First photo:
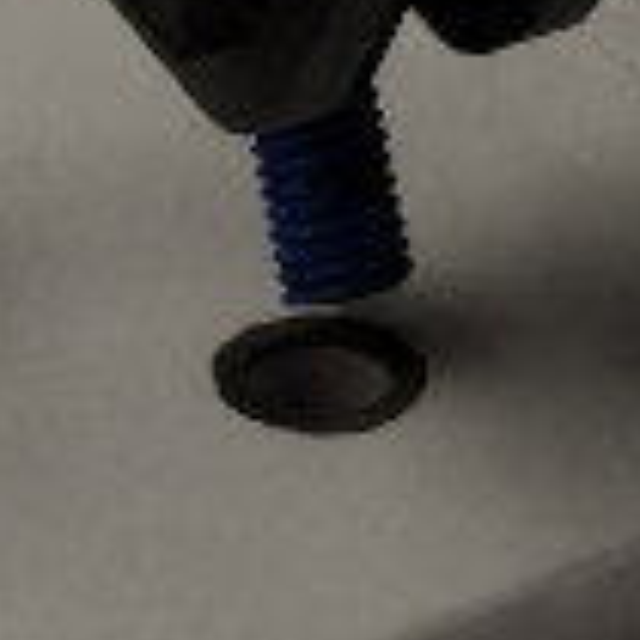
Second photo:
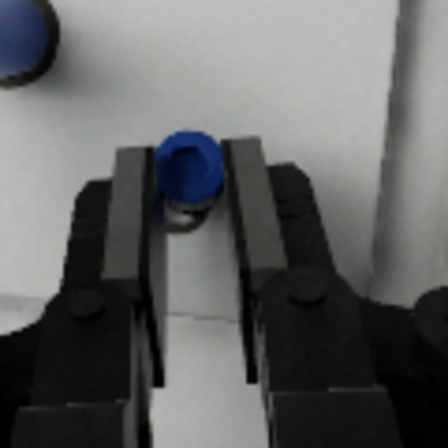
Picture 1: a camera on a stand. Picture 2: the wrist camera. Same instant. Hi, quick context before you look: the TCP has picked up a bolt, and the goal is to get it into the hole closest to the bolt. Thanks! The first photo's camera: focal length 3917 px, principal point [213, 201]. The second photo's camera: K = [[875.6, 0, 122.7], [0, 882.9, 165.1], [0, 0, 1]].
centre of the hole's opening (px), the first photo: [319, 373]
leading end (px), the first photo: [347, 288]
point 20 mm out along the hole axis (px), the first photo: [322, 70]
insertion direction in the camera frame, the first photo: [0.00, 0.87, 0.50]
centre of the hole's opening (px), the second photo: [179, 203]
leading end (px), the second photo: [195, 197]
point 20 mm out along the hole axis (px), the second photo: [167, 227]
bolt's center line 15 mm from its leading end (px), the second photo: [192, 182]
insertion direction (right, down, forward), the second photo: [0.17, -0.17, 0.97]
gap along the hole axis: 3.4 mm
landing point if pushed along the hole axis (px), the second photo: [197, 194]
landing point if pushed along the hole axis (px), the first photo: [347, 337]
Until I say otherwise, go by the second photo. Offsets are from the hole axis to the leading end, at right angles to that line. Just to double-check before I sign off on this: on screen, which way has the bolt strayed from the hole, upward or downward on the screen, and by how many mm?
Upward, 2.1 mm
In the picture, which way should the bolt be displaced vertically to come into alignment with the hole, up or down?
Down
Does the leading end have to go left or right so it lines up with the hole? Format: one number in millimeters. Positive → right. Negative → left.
-3.7
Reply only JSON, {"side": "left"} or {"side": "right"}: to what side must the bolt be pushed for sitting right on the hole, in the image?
{"side": "left"}
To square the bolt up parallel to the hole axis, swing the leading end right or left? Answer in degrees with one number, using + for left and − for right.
-2.0
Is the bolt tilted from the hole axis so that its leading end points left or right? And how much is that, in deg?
2.0° left
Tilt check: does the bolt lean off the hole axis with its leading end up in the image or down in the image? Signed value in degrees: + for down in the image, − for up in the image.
+22.6
